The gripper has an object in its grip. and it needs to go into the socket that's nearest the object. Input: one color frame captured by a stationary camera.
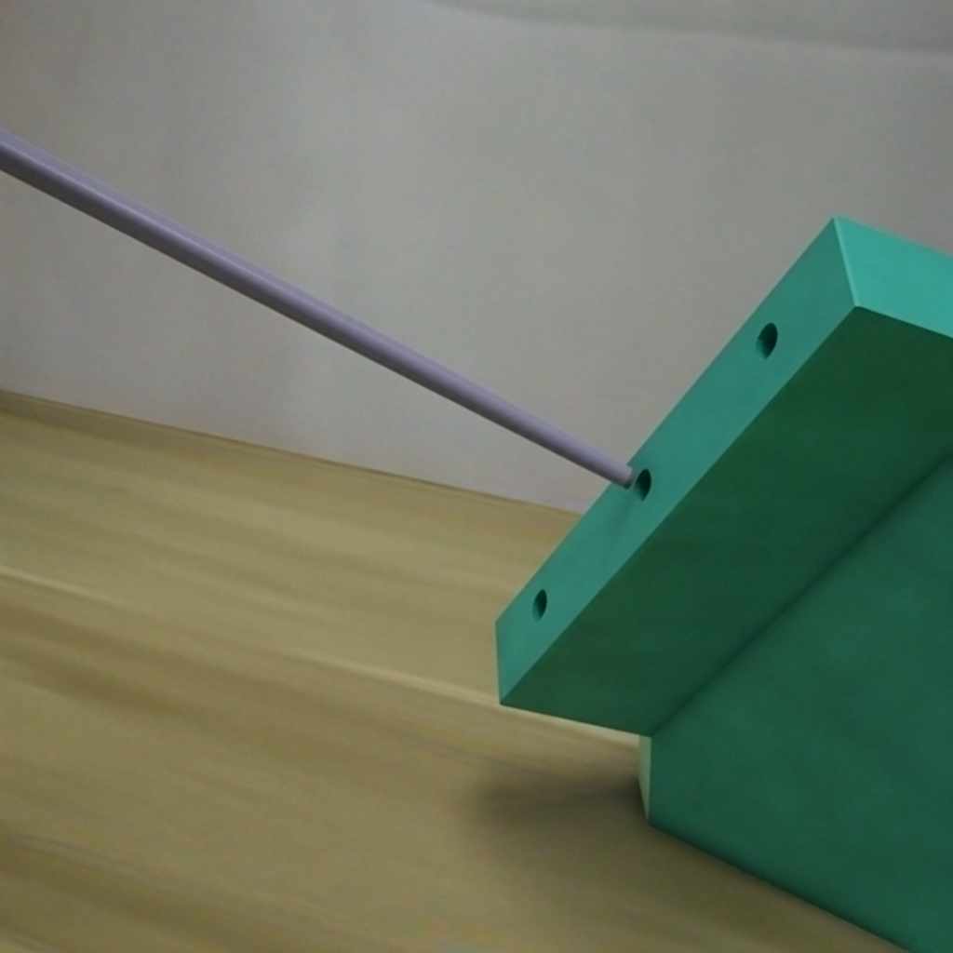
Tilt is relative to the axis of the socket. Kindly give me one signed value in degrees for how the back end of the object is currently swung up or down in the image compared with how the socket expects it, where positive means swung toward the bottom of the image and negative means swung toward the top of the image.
-12°
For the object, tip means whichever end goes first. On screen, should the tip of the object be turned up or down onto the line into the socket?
up
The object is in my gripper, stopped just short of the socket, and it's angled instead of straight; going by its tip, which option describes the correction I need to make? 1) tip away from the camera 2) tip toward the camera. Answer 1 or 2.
1
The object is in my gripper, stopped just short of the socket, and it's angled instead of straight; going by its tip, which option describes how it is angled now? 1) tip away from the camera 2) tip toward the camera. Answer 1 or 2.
2
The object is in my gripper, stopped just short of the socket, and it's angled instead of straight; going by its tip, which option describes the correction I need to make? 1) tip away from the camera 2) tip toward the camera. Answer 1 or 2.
1
